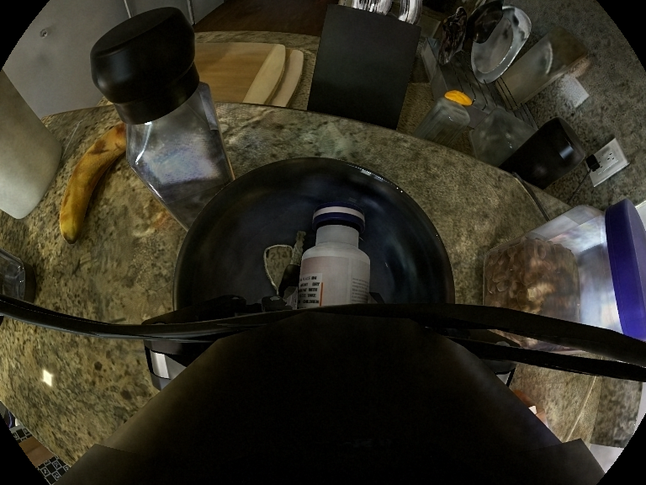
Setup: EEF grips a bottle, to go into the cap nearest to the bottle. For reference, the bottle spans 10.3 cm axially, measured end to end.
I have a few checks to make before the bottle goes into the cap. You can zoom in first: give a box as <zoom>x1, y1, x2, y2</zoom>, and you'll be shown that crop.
<zoom>260, 190, 410, 340</zoom>
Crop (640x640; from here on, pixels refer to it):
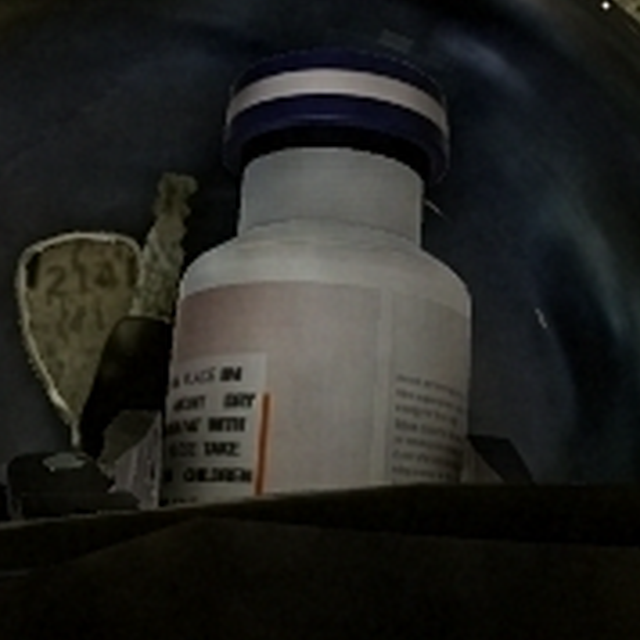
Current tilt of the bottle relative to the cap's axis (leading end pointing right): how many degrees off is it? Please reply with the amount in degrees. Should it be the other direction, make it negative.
0
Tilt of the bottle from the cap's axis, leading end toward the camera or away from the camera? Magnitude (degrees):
0°
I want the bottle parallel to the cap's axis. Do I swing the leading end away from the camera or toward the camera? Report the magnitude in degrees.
0°
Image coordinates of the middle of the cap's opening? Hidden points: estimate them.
(334, 165)
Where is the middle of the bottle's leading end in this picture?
(332, 182)
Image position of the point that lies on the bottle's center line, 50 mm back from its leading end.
(313, 467)
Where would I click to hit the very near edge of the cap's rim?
(337, 124)
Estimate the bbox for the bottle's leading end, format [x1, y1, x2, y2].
[243, 147, 422, 213]
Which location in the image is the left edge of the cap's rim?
(235, 160)
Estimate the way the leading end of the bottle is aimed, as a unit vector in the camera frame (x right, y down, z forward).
[0.08, -0.94, 0.32]
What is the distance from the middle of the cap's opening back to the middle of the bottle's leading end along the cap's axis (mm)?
2.6 mm
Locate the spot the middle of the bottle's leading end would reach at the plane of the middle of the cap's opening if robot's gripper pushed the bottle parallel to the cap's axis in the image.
(333, 169)
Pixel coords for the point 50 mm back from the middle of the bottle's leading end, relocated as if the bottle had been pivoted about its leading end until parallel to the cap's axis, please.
(314, 466)
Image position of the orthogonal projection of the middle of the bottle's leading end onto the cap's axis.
(334, 179)
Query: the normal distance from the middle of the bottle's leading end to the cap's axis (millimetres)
1.6 mm
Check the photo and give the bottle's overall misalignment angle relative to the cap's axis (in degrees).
0°
